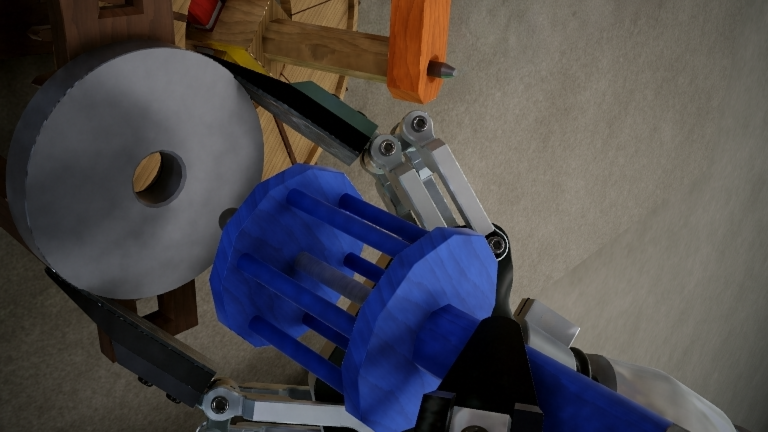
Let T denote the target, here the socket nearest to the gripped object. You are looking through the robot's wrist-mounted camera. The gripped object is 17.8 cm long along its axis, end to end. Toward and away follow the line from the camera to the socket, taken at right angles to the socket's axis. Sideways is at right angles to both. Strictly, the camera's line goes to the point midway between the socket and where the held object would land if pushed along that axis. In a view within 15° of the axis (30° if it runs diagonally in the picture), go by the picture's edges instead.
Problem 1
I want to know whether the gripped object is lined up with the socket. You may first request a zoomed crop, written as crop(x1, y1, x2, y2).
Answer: crop(50, 60, 290, 300)
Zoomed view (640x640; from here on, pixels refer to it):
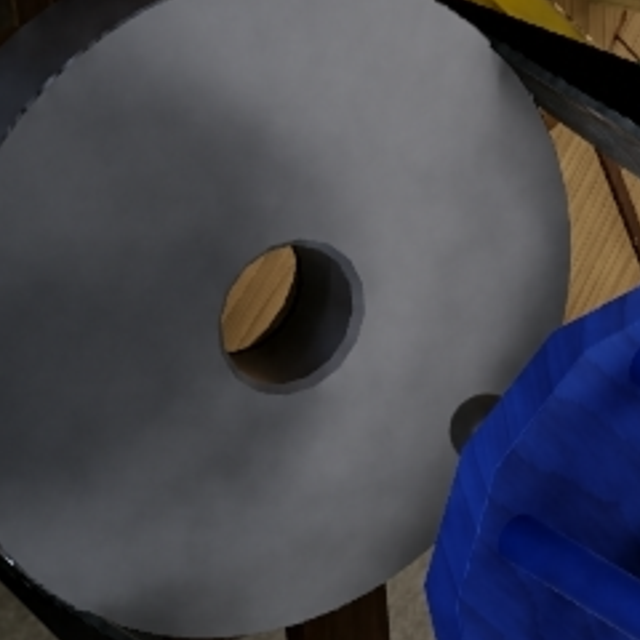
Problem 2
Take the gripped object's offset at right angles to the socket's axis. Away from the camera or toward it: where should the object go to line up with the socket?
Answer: Toward it
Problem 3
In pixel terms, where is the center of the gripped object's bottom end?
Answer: [464, 417]
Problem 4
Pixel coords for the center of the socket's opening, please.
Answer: [293, 317]
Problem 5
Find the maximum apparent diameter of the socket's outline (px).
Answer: 152 px
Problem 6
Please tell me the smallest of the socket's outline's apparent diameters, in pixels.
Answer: 125 px
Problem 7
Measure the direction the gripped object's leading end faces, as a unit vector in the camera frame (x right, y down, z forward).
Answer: [-0.74, -0.35, 0.57]
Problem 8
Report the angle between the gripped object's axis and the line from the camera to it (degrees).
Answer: 44 deg
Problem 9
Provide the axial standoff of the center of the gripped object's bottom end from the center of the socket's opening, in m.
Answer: 0.0307 m
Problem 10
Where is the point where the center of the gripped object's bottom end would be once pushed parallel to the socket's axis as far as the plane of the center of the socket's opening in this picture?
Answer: [309, 329]
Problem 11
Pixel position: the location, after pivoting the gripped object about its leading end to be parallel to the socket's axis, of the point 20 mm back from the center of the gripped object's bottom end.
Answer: [581, 484]
